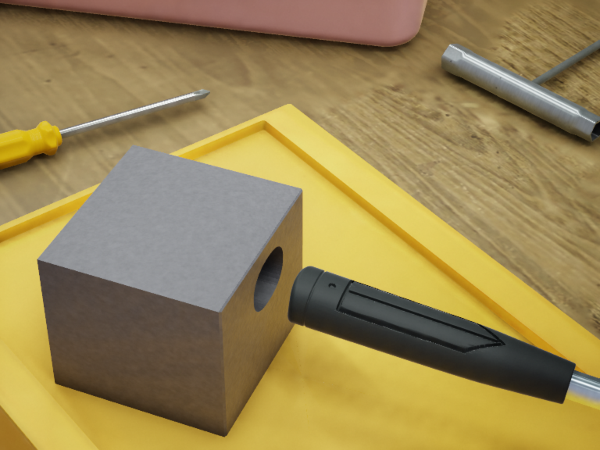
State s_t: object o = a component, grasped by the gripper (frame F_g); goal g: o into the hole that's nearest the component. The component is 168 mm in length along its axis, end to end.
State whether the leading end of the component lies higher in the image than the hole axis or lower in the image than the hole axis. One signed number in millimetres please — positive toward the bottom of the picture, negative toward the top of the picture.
1.5
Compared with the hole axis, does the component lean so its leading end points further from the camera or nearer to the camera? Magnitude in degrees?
Nearer, 5.5 deg
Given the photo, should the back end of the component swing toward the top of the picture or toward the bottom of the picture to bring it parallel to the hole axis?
Up
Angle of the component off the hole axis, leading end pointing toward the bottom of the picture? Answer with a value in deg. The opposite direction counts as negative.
-3.0
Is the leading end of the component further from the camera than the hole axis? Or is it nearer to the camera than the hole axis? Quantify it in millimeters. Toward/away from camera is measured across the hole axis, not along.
Nearer, 0.6 mm
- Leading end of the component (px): [294, 291]
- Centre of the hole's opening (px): [268, 279]
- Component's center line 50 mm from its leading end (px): [458, 347]
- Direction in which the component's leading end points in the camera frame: [-0.93, -0.31, 0.21]
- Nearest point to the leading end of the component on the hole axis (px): [296, 286]
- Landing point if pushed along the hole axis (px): [266, 283]
